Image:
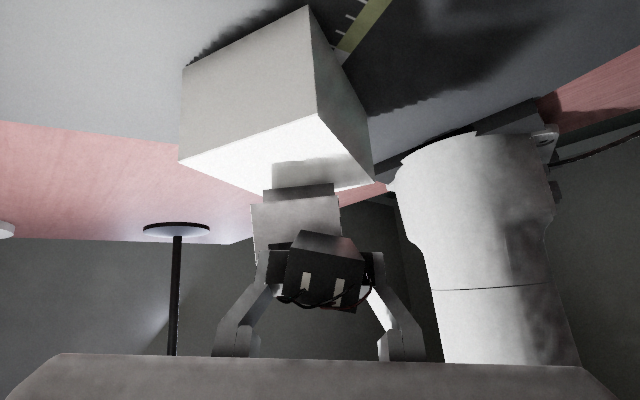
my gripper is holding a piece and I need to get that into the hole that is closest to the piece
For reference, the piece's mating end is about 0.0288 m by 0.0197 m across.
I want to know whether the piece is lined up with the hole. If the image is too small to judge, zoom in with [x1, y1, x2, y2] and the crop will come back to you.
[190, 170, 390, 370]
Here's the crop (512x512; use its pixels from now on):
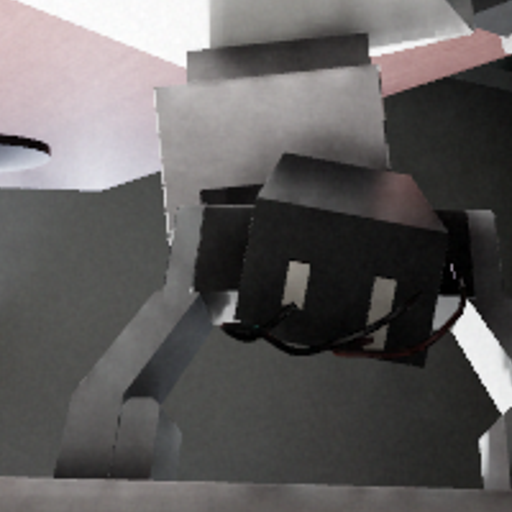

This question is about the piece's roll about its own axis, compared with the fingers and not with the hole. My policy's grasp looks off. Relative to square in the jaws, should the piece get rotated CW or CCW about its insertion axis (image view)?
CCW

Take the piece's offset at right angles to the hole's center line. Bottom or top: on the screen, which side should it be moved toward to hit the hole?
bottom

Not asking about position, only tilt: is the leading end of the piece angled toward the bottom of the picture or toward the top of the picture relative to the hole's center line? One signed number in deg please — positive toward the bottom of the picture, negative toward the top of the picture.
-1

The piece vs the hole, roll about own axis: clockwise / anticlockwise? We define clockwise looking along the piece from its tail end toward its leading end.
clockwise

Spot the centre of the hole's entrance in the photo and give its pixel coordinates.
(277, 235)

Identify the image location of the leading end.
(339, 205)

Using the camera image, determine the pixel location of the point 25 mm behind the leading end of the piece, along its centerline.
(340, 231)

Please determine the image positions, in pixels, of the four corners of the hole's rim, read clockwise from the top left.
(199, 190), (344, 175), (355, 280), (210, 295)

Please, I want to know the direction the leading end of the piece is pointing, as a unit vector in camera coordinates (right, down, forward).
[0.01, -0.02, 1.00]

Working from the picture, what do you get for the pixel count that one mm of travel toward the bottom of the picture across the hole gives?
4.4

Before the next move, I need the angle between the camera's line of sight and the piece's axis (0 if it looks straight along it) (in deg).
11

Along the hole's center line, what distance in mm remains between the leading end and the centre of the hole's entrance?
Can't tell exactly from nearly end-on: probably 0 to 8 mm. A look from the side would settle it.

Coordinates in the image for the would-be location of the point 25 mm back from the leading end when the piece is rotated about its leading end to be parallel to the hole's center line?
(339, 229)

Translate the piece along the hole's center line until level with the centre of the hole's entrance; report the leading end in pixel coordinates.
(339, 201)
